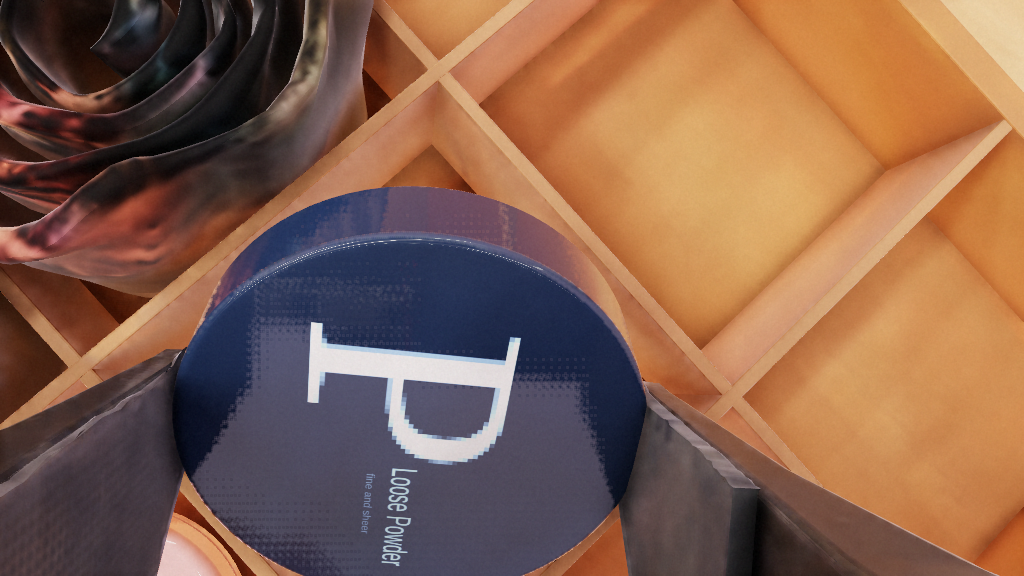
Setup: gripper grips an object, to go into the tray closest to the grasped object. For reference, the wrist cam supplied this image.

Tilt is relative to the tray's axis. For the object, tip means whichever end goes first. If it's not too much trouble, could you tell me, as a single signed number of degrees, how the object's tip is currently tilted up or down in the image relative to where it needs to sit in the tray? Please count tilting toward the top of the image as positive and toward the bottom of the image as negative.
+38.0°
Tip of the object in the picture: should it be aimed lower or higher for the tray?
lower
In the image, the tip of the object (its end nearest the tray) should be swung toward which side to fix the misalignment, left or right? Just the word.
left
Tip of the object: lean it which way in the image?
Left
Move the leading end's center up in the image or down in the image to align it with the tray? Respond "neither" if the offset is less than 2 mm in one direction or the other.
neither
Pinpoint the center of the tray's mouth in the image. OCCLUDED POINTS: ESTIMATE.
x=420, y=382
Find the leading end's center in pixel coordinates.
x=418, y=380
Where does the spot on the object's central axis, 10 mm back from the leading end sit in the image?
x=415, y=424
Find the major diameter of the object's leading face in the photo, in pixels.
433 px
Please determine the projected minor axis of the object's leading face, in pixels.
344 px
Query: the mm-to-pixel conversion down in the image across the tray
5.5
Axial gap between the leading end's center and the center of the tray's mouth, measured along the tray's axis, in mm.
Unclear when looking along the axis: probably 17 to 34 mm. A look from the side would help.
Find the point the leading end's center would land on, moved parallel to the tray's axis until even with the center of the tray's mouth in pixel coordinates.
x=416, y=381
